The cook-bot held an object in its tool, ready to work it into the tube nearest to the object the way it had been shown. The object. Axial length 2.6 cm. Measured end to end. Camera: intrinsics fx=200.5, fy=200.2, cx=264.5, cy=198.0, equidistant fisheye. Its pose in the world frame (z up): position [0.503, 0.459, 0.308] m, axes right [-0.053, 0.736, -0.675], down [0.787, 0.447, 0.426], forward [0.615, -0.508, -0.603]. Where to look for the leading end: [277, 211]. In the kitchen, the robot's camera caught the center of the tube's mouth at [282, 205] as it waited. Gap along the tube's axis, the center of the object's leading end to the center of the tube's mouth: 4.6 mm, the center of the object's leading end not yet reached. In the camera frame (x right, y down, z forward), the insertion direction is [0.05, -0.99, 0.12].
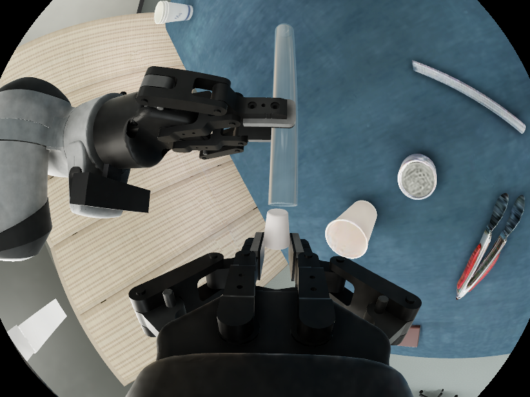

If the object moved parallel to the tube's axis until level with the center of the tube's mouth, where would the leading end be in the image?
[277, 205]

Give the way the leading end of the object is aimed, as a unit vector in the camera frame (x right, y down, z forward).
[0.01, -0.96, -0.28]

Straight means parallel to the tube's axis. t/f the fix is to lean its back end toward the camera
true

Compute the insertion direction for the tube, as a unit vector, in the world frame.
[-0.71, -0.47, -0.53]

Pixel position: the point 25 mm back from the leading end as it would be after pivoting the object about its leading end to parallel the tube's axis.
[276, 246]

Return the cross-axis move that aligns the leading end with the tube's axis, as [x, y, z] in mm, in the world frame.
[-1.3, 3.4, -1.3]

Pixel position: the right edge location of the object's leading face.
[288, 212]

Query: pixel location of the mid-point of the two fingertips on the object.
[276, 247]

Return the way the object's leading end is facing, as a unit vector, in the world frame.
[-0.93, -0.28, -0.25]

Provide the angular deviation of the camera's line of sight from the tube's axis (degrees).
84.8°
